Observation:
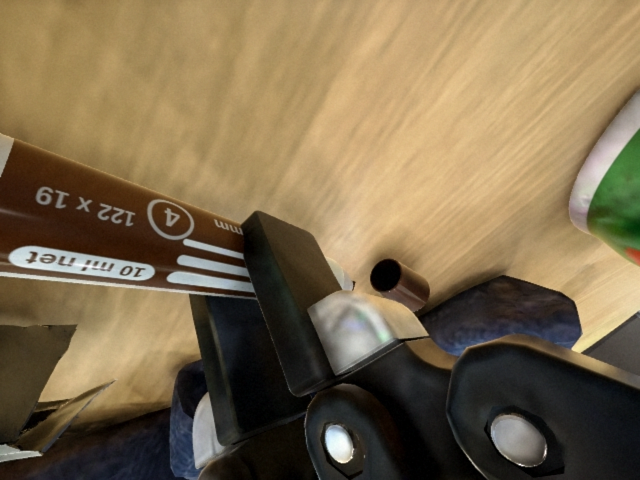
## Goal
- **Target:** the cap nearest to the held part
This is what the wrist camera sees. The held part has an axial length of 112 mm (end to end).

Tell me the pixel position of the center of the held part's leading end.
(354, 286)

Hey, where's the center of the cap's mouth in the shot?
(385, 275)

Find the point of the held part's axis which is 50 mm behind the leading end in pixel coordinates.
(261, 264)

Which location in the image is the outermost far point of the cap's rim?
(373, 268)

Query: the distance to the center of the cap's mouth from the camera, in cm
12.0 cm

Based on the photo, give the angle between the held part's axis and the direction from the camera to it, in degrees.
30 degrees

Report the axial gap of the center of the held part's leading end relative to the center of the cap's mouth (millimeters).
10.2 mm

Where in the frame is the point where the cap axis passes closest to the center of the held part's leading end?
(372, 266)

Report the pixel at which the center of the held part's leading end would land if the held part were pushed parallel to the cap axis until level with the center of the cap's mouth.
(368, 294)

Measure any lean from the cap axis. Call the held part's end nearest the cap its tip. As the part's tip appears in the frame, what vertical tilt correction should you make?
Tip tilted down

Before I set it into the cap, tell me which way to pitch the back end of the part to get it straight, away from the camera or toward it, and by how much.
Away from the camera by 12°

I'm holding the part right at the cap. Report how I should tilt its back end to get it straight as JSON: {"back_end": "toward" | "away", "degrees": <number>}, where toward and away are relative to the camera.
{"back_end": "away", "degrees": 12}

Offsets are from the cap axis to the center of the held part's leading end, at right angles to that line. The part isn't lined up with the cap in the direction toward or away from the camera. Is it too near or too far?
Too far

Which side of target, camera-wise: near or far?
Far.
